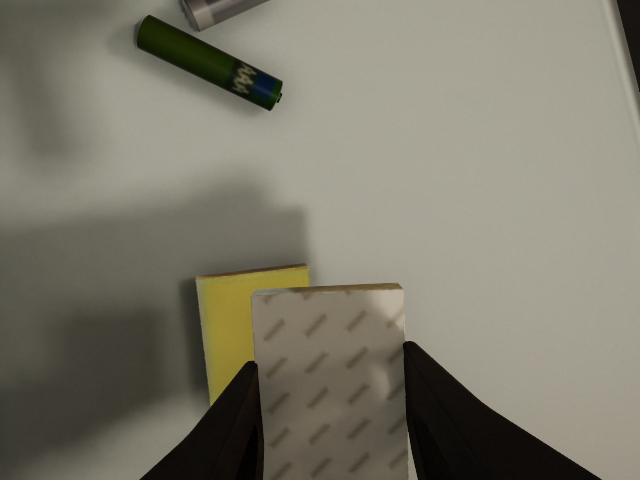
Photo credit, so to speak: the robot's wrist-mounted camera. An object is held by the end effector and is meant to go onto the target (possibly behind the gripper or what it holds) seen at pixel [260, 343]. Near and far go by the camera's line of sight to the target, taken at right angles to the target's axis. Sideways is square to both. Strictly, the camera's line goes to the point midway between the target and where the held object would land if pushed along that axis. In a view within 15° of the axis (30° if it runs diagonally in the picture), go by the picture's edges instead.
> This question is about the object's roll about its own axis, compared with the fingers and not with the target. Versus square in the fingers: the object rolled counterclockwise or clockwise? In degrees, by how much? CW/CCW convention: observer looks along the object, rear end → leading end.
1° clockwise
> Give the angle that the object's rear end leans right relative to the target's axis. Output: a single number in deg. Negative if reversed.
-12
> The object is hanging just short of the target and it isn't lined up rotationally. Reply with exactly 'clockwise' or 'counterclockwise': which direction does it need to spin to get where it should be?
counterclockwise
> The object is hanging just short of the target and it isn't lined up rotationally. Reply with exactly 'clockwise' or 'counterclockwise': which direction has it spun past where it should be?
clockwise
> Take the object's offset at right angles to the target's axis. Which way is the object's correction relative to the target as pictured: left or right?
Left
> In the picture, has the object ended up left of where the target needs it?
No
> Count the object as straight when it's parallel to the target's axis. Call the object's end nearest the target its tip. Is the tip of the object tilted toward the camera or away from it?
away
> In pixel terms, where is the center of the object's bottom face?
(330, 380)
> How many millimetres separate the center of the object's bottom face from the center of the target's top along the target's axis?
43.8 mm
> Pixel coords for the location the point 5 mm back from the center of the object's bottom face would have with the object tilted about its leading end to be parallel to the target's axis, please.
(336, 389)
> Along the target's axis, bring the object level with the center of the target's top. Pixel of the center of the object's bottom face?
(297, 325)
